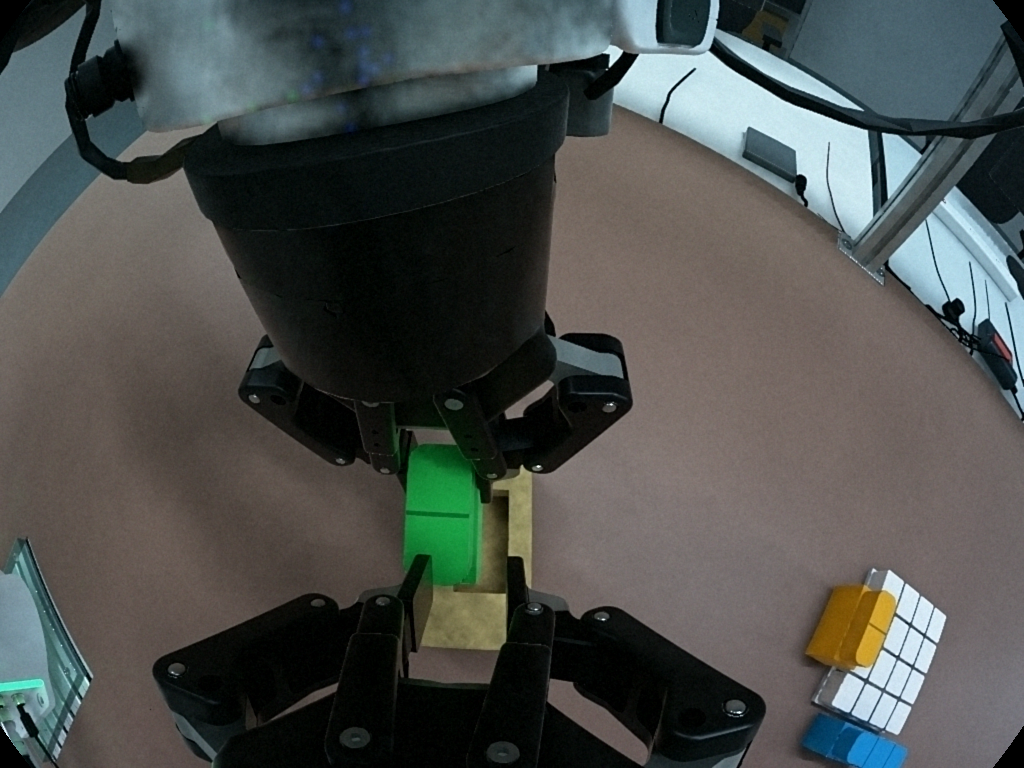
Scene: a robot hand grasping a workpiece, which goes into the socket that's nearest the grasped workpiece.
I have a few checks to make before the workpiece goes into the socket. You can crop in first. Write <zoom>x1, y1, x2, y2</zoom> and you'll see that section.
<zoom>360, 390, 640, 670</zoom>
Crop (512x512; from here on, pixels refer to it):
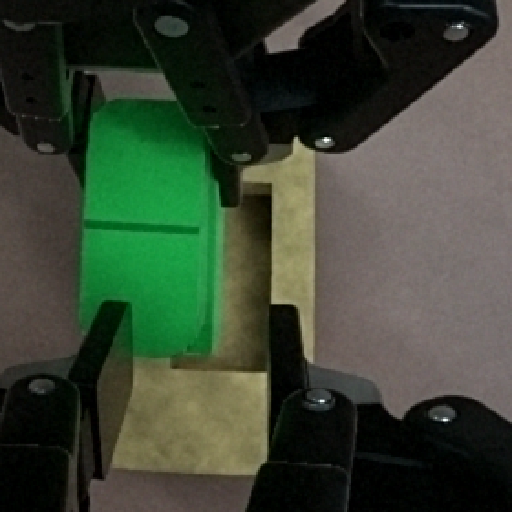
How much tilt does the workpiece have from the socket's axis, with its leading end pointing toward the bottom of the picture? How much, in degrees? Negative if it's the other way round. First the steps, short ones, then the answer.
Leading end at (170, 228)
50 mm back along its center line: (145, 227)
If it were straight, that would be at (146, 207)
The difference has a component of 20.0 px toward the bottom of the picture
At about 4.24 px/mm, that's 20.0 / 4.24 = 4.7 mm
Its rear end leans asin(4.7 / 50) = 5° that way, so its leading end points toward the top of the picture
Answer: -5
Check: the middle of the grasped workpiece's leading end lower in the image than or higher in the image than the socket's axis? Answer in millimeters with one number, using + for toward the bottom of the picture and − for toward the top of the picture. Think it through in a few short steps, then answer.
Leading end at (170, 228), socket at (222, 276)
Gap along the axis ≈ 28.7 mm
Pushed straight in, it lands at (180, 236)
Its miss has a component of 38.4 px toward the top of the picture
Scale that way ≈ 2.99 px/mm
Offset = 38.4 / 2.99 = 12.8 mm
Answer: -12.8
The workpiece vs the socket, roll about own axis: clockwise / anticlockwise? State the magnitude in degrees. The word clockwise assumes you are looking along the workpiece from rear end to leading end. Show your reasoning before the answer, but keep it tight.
Across its leading end, its midline runs from (167, 333) to (174, 123)
Matched to the socket, that would run from (168, 333) to (174, 123)
So it's rolled about 0°
Answer: 0°
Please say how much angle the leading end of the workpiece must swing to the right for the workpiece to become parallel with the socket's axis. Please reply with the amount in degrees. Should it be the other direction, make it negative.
0
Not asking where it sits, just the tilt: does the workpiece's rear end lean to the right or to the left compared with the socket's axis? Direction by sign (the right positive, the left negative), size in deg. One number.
0
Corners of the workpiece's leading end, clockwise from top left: (123, 121), (227, 125), (220, 335), (114, 329)
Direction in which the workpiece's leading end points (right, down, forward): [-0.02, 0.30, 0.95]
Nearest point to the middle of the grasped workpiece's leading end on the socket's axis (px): (217, 272)
